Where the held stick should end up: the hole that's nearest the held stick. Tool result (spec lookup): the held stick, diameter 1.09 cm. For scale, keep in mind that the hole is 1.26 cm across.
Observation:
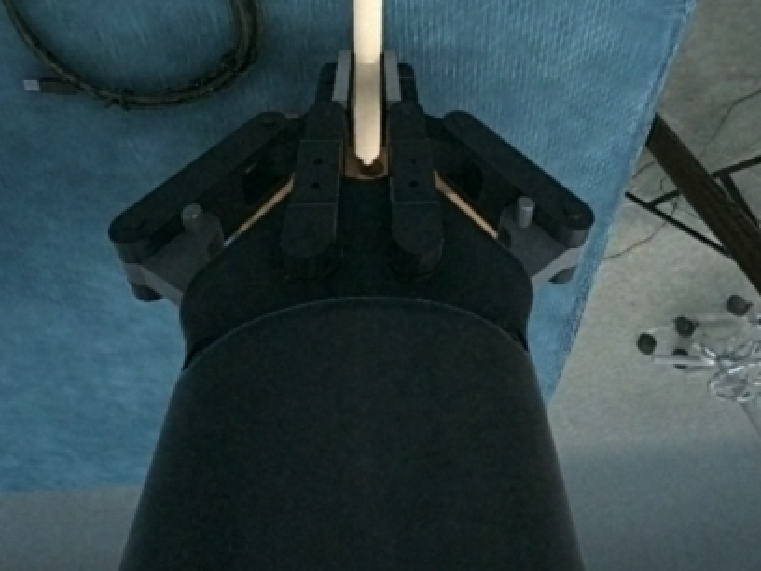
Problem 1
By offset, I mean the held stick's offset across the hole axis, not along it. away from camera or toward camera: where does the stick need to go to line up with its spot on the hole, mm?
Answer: toward camera, 2 mm
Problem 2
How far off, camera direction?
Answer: 2 mm too far from the camera.
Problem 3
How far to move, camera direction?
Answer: 2 mm toward the camera.
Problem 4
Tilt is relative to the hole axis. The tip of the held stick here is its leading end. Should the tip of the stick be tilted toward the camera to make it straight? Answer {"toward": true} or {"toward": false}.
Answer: {"toward": true}
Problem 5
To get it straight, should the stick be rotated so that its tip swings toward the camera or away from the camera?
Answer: Toward the camera
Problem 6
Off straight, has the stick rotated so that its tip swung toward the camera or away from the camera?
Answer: Away from the camera
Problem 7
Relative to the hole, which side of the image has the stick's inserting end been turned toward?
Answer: Right
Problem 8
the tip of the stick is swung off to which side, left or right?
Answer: right
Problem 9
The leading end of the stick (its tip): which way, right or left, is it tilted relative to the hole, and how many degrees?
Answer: Right, 1.7°
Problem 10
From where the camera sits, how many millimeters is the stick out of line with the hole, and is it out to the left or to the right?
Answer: 2 mm, to the left
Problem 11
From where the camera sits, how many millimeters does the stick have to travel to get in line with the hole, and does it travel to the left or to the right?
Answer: 2 mm, to the right
